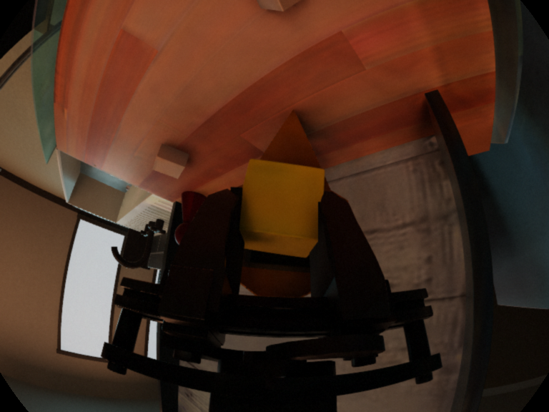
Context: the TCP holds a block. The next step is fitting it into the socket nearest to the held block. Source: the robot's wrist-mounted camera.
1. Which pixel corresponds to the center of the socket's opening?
[283, 230]
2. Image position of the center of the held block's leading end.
[279, 223]
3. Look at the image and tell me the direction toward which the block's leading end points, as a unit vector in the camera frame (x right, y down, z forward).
[-0.02, 0.41, 0.91]
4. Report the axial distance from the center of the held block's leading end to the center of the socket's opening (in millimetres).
3.6 mm
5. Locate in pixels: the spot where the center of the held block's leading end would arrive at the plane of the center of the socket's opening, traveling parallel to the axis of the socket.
[279, 226]
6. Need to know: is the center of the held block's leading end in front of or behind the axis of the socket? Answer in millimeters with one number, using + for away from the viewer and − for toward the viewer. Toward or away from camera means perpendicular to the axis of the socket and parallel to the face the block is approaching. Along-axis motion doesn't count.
2.3
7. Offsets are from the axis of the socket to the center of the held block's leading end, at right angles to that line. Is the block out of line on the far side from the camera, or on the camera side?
On the far side from the camera, 2.3 mm.
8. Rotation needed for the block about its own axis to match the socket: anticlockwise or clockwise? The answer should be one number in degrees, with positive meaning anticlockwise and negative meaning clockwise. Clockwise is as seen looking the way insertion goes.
3
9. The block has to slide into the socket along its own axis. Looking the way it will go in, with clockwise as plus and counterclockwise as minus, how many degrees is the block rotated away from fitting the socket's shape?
+3°
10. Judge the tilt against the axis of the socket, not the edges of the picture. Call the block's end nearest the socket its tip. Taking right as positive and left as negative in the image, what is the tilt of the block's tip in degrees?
-4°
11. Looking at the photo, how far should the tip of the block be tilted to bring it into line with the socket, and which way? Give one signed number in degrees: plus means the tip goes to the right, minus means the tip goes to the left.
4°
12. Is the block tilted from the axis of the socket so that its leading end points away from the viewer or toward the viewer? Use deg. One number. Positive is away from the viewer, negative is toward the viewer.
0
